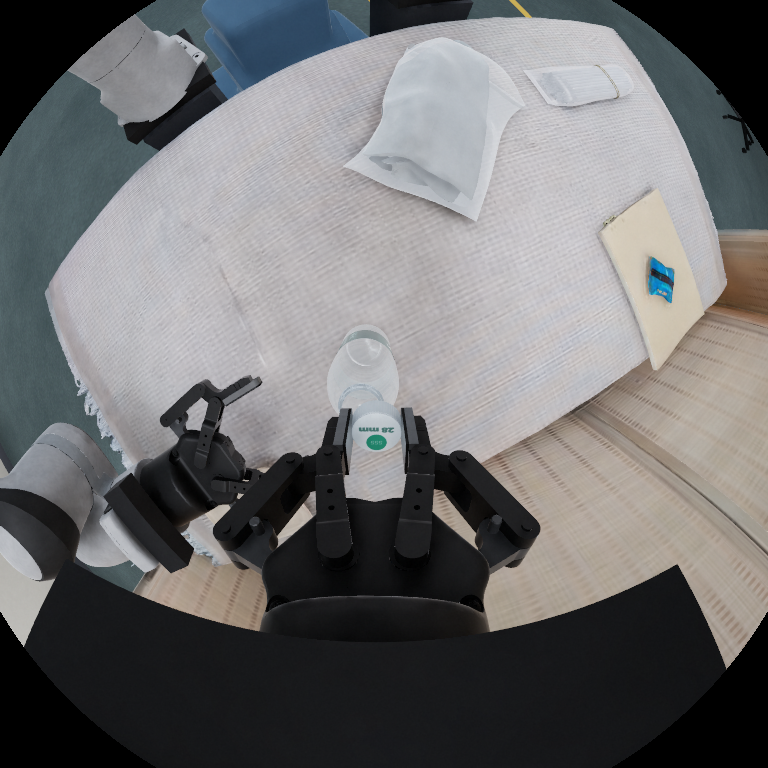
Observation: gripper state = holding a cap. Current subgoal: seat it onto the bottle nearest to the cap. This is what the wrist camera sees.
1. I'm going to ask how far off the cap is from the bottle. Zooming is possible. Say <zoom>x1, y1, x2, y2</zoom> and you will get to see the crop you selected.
<zoom>300, 350, 440, 490</zoom>
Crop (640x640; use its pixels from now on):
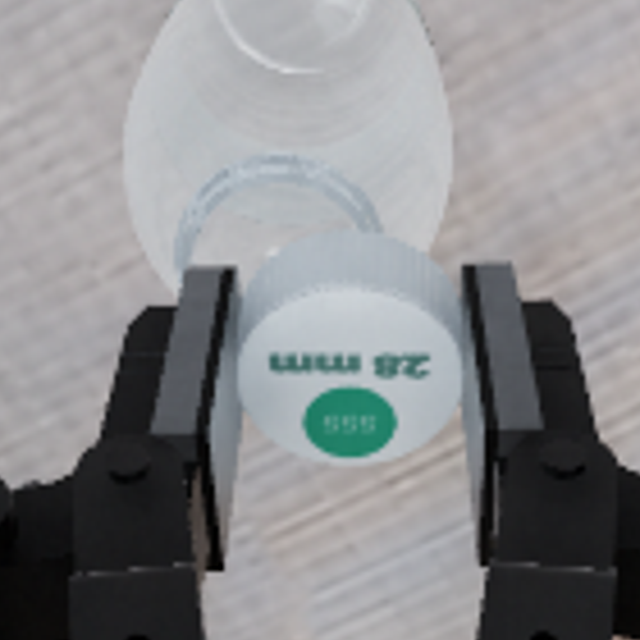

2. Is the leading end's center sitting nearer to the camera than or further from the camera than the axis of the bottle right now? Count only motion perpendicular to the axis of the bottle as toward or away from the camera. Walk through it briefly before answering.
Leading end at (350, 323), bottle at (276, 299)
Gap along the axis ≈ 4.8 mm
Pushed straight on, it lands at (349, 309)
Its miss has a component of 9.7 px further from the camera
Scale that way ≈ 6.55 px/mm
Offset = 9.7 / 6.55 = 1.5 mm
=> Further

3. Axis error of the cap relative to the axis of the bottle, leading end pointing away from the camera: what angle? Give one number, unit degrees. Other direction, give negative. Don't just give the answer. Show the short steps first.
If it were straight, the cap would be seen about 24° from end-on
It's seen about 35° from end-on
Its back end leans 35 - 24 = 11° further from the camera, so its leading end points nearer to the camera
=> -11
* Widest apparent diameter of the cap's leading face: 224 px
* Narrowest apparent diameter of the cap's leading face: 182 px
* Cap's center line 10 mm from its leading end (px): (350, 367)
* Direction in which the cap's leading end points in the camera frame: [-0.02, -0.48, 0.88]
